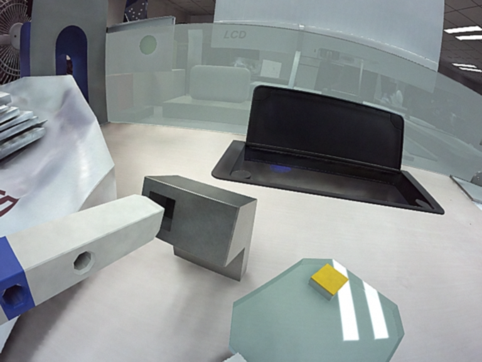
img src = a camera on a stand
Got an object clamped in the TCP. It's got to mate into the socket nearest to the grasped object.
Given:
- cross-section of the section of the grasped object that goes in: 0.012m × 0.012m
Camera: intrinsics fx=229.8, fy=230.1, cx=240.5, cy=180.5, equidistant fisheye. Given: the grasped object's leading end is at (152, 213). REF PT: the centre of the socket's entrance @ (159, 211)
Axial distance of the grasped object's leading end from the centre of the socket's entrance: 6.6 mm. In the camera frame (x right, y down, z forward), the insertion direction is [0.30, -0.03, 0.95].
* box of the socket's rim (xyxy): [145, 190, 175, 232]
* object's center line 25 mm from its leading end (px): (97, 237)
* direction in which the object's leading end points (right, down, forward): [0.34, -0.16, 0.93]
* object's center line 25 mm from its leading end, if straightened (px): (96, 226)

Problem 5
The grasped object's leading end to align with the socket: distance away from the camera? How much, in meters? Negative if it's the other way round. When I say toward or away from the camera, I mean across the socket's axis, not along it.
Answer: +0.0019

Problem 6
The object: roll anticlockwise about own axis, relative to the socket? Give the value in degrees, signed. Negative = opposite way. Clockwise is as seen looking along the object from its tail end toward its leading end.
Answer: -11
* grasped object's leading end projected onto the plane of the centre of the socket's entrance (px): (163, 210)

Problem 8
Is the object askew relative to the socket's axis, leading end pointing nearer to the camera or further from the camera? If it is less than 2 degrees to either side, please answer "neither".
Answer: nearer

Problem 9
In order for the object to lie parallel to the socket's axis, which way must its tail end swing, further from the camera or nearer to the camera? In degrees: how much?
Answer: 4 degrees nearer

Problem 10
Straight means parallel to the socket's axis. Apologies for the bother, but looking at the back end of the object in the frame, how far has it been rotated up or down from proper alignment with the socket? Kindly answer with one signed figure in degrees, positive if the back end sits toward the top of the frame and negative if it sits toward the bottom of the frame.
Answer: -7°

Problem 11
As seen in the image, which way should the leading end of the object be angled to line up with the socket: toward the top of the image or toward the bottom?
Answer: bottom
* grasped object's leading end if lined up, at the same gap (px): (148, 213)
